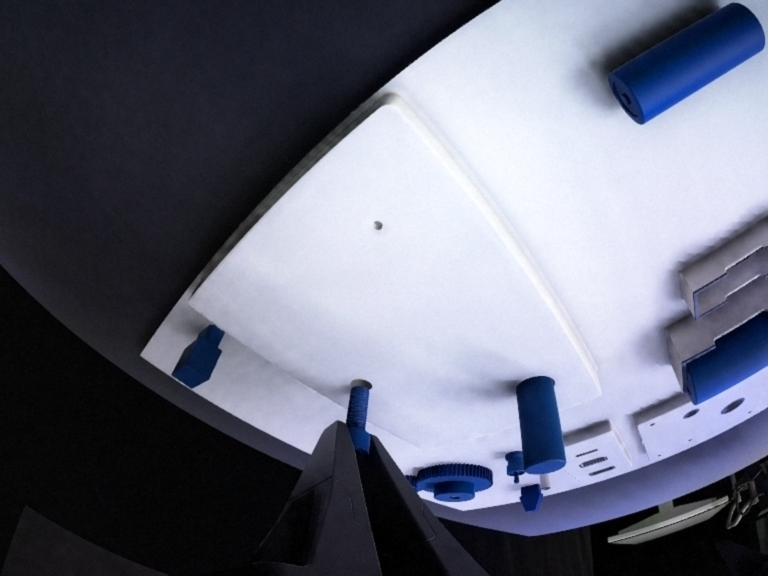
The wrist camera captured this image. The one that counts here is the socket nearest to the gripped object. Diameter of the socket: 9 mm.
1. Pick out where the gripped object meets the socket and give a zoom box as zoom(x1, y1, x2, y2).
zoom(310, 350, 410, 450)
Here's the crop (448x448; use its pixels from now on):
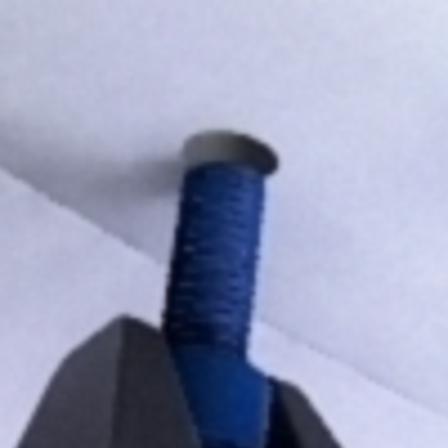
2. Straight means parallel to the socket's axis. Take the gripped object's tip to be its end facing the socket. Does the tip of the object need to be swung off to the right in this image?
Yes.
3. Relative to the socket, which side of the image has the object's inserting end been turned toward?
Left
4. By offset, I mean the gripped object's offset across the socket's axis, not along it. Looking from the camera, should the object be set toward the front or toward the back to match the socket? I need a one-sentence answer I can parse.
It should be set toward the front.
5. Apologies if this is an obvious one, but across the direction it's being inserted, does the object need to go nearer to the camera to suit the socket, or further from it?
nearer
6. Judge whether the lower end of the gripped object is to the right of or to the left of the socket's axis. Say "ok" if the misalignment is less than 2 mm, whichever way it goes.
ok
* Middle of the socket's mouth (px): (229,157)
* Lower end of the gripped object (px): (224,183)
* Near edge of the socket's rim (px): (234,133)
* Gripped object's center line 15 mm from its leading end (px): (206,322)
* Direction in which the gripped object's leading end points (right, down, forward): [0.07, -0.67, 0.74]
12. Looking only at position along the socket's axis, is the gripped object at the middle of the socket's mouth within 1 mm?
Yes
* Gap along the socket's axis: 0.7 mm
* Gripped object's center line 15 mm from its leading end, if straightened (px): (200,323)
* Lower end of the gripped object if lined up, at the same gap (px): (228,164)
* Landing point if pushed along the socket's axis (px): (225,176)
